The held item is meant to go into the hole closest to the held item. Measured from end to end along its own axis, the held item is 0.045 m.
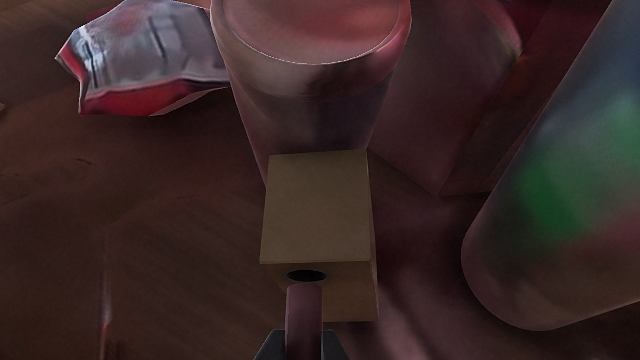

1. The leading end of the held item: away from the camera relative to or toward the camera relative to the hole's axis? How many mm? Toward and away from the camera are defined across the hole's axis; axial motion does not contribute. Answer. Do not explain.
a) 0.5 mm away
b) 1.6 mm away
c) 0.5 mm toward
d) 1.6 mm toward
d
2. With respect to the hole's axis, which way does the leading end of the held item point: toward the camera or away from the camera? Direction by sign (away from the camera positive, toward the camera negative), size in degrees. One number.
5.9
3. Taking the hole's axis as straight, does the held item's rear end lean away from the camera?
No
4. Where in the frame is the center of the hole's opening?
[306, 276]
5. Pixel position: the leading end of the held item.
[304, 289]
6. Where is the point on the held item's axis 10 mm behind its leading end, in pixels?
[303, 325]
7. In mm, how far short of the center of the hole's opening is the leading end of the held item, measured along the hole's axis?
4.3 mm
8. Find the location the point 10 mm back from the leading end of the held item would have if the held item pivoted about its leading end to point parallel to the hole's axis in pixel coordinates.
[303, 326]
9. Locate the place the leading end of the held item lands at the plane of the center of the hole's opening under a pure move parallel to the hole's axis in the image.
[305, 274]
